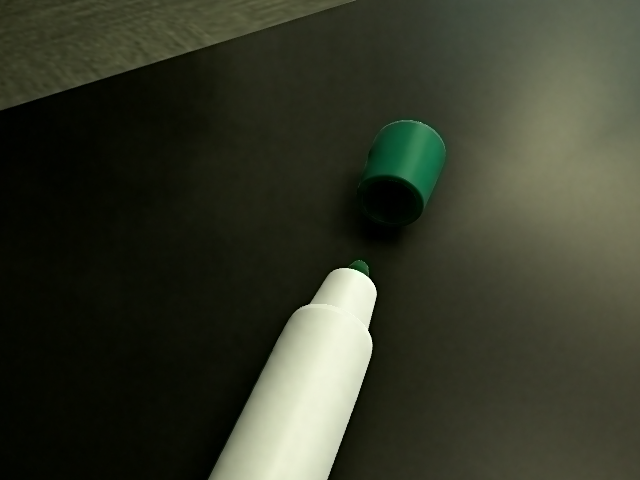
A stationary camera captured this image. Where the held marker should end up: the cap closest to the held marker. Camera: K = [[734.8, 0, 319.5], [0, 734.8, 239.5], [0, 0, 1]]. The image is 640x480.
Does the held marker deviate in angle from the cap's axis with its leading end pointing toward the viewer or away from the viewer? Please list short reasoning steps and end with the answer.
If it were straight, the held marker would be seen about 47° from end-on
It's seen about 45° from end-on
Its tail end leans 47 - 45 = 2° toward the viewer, so its leading end points away from the viewer
=> Away

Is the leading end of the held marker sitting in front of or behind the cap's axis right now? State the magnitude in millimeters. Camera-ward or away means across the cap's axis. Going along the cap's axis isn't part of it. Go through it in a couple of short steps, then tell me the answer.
Leading end at (360, 265), cap at (389, 202)
Gap along the axis ≈ 23.9 mm
Pushed straight in, it lands at (389, 197)
Its miss has a component of 4.6 px toward the viewer
Scale that way ≈ 3.18 px/mm
Offset = 4.6 / 3.18 = 1.4 mm
=> In front, 1.4 mm
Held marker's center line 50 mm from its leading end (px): (276, 460)
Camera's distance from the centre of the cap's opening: 17.6 cm
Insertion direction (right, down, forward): [0.32, -0.65, 0.69]
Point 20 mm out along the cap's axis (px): (366, 258)
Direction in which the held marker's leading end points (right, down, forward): [0.32, -0.62, 0.72]
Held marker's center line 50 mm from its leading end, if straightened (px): (276, 466)
